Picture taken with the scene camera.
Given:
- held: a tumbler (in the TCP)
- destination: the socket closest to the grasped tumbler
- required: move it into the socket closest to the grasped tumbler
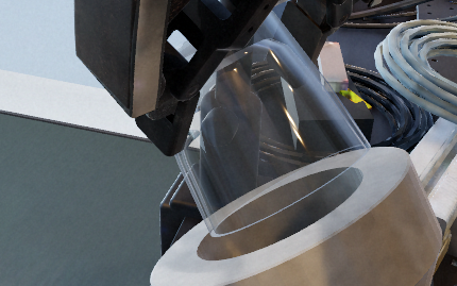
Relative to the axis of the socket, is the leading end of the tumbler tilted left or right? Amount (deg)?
Right, 3.4°

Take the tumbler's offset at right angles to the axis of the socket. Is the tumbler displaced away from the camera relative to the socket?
No

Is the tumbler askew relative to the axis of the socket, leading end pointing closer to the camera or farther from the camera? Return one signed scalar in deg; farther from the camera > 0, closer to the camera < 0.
-5.8

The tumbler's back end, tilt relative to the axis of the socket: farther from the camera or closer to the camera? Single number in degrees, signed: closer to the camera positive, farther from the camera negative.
-5.8

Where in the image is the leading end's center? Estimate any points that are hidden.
(290, 188)

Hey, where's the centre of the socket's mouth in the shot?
(280, 210)

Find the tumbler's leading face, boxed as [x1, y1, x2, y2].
[210, 143, 370, 236]

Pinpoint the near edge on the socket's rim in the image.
(291, 235)

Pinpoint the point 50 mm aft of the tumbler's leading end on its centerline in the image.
(232, 84)

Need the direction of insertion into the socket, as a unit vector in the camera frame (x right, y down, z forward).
[0.40, 0.89, 0.22]

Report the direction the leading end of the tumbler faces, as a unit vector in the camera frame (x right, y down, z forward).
[0.48, 0.87, 0.12]

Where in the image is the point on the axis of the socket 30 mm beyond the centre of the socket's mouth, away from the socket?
(250, 150)

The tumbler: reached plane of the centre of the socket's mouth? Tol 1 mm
No

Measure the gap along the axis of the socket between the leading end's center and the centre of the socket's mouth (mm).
9.5 mm

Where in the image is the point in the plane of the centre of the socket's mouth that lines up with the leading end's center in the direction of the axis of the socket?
(300, 207)
